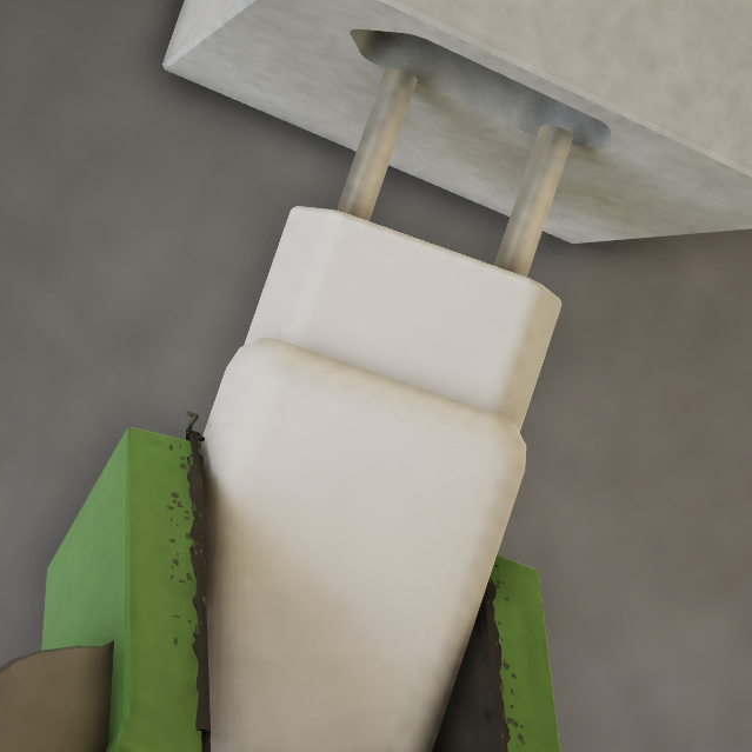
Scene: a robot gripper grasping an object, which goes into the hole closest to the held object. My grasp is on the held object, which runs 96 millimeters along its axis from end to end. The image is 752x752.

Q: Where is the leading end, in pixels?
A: (479, 103)
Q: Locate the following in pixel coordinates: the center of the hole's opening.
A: (484, 91)
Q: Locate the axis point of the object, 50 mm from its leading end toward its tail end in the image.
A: (332, 537)
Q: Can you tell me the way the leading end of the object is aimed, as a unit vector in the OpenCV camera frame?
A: [0.32, -0.94, 0.06]
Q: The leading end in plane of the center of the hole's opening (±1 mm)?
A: Yes
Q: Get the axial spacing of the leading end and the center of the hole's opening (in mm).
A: 0.4 mm
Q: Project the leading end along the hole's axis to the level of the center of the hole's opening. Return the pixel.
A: (480, 100)
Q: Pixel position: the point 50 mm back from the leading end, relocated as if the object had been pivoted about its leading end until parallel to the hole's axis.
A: (335, 539)
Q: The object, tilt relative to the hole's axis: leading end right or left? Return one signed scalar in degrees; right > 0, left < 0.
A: 0
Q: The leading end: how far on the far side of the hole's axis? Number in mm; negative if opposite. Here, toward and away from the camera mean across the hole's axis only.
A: +3.5
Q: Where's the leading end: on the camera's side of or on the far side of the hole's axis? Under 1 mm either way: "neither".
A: Far side
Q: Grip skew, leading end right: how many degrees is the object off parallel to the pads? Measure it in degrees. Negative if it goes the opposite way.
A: -1
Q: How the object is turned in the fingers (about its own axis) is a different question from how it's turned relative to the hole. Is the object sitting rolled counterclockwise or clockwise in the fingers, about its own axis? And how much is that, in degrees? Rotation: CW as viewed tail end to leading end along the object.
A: Counterclockwise, 16 degrees
